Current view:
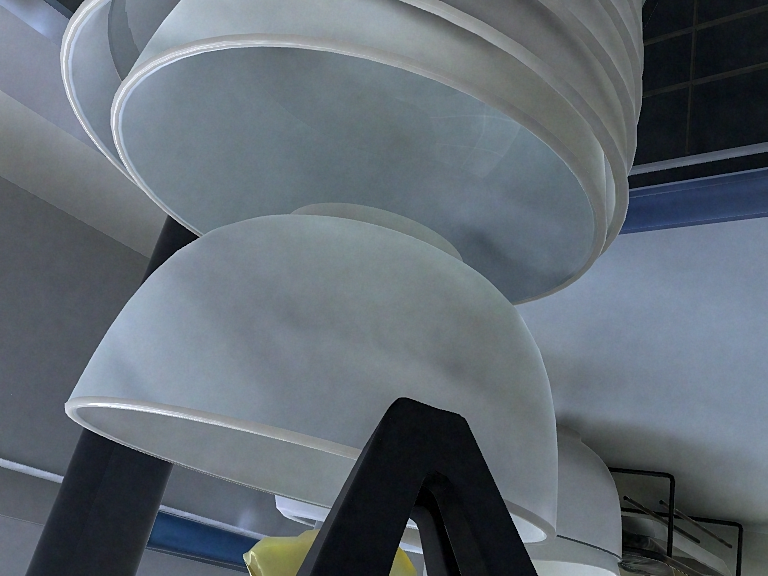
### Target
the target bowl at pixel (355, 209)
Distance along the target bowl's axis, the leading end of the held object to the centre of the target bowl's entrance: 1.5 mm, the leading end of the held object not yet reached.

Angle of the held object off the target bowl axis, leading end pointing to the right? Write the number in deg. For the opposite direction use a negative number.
0.0
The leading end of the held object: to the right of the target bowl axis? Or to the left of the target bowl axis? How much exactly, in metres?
right, 0.007 m
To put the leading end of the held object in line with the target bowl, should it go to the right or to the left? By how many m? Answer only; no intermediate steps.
left, 0.007 m
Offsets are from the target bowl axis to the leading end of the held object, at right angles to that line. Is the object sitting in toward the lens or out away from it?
out
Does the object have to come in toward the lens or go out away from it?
in
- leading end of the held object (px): (373, 251)
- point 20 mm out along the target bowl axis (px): (334, 282)
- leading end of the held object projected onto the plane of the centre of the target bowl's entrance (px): (374, 246)
